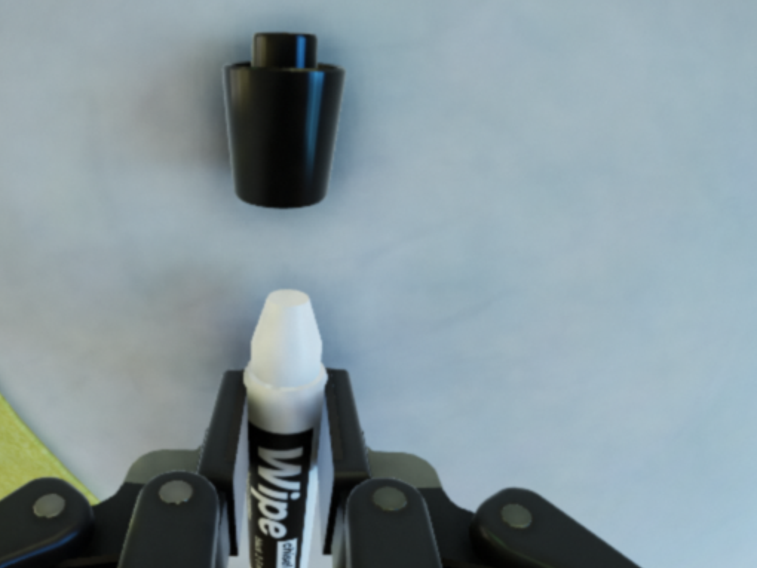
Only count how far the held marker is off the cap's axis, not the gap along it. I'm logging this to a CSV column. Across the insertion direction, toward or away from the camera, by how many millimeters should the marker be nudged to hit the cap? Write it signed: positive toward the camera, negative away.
-3
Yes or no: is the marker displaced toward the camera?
Yes
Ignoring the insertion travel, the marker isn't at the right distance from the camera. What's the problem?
It's too close to the camera.
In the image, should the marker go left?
Yes
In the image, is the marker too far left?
No
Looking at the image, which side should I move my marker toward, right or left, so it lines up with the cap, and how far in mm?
Left, 2 mm
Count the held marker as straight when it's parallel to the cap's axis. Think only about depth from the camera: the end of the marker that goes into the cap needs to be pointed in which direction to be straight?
Toward the camera
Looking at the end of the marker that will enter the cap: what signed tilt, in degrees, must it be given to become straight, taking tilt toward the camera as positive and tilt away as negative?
9.6°
